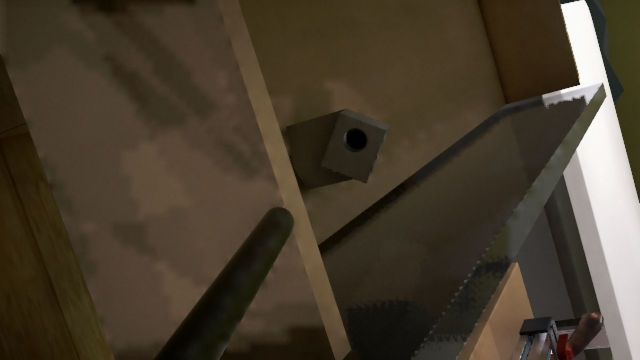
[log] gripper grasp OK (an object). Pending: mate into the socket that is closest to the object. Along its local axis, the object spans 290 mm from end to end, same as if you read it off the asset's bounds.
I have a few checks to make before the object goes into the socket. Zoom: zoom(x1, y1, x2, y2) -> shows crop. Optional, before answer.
zoom(190, 70, 380, 260)
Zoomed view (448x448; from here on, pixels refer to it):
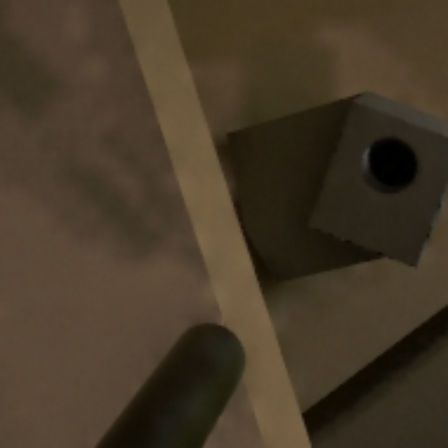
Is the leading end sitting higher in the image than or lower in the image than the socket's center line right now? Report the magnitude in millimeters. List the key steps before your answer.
Leading end at (209, 359), socket at (389, 165)
Gap along the axis ≈ 178.3 mm
Pushed straight in, it lands at (381, 176)
Its miss has a component of 10.6 px down in the image
Scale that way ≈ 4.11 px/mm
Offset = 10.6 / 4.11 = 2.6 mm
Final answer: Lower, 2.6 mm
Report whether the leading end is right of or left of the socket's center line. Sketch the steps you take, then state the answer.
Leading end at (209, 359), socket at (389, 165)
Gap along the axis ≈ 178.3 mm
Pushed straight in, it lands at (381, 176)
Its miss has a component of 7.5 px left
Scale that way ≈ 4.11 px/mm
Offset = 7.5 / 4.11 = 1.8 mm
Final answer: Left
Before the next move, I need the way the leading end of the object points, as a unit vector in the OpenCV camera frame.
[0.12, -0.21, 0.97]
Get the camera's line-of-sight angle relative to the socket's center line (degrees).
10°
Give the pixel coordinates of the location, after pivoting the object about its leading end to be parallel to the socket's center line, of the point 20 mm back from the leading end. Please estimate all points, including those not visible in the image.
(170, 401)
